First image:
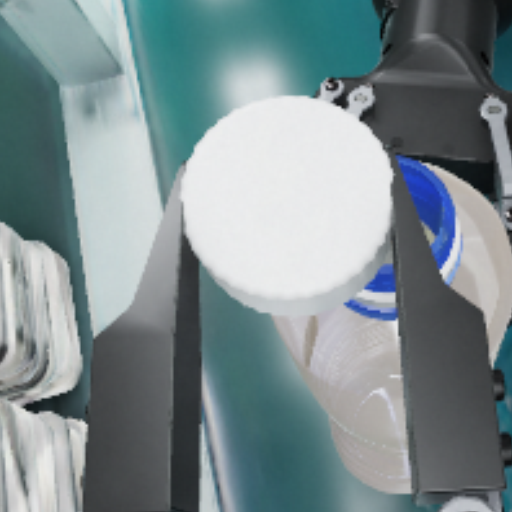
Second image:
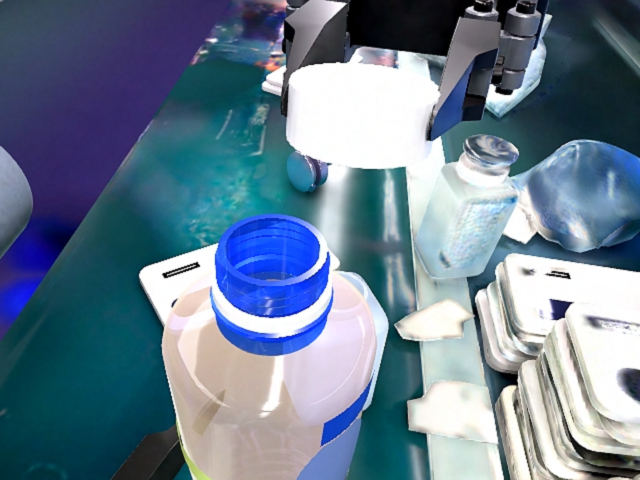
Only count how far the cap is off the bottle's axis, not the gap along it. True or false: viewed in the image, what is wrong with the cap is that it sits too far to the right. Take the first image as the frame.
False
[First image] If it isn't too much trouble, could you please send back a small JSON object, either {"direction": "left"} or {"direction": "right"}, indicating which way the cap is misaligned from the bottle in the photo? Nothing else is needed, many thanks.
{"direction": "left"}
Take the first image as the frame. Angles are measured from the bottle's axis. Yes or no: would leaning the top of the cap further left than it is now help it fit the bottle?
yes
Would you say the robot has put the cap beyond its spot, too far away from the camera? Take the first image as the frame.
No
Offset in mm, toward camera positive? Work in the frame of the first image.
13.0 mm
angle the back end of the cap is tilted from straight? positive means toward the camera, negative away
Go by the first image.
+9°
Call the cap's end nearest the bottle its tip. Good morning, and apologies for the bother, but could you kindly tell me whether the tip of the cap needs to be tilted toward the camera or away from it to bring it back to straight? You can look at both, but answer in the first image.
Toward
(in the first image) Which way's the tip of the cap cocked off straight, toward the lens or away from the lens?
Away
